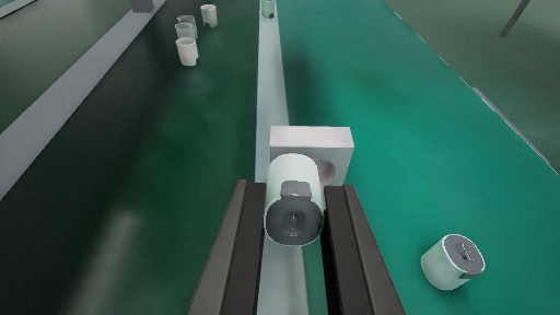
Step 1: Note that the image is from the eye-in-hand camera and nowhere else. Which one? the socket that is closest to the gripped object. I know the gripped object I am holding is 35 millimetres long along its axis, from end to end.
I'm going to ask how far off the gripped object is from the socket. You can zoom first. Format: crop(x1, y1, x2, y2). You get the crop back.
crop(190, 70, 410, 290)
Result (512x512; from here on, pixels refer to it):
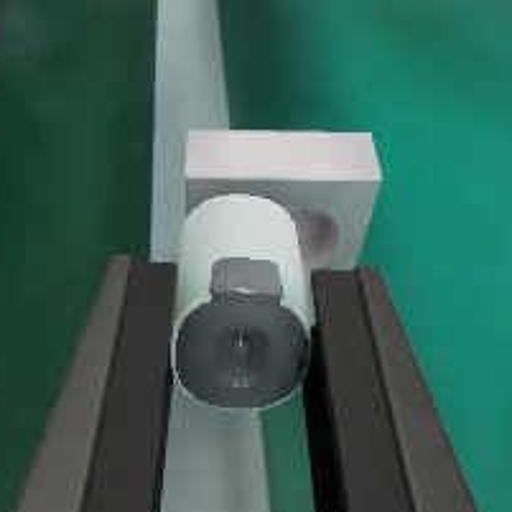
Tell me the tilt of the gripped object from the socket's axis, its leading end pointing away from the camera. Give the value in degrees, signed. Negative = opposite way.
+18
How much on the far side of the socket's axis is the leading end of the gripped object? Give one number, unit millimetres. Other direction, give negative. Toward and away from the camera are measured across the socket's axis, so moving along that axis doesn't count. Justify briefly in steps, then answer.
Leading end at [237, 250], socket at [284, 244]
Gap along the axis ≈ 15.0 mm
Pushed straight in, it lands at [237, 204]
Its miss has a component of 42.3 px closer to the camera
Scale that way ≈ 2.53 px/mm
Offset = 42.3 / 2.53 = 16.7 mm
Answer: -16.7
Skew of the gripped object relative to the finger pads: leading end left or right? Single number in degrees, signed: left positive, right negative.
0
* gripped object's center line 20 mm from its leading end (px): [239, 304]
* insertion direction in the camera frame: [0.02, -0.73, 0.68]
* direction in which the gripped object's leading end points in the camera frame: [0.03, -0.48, 0.88]
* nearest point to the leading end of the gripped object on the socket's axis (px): [288, 290]
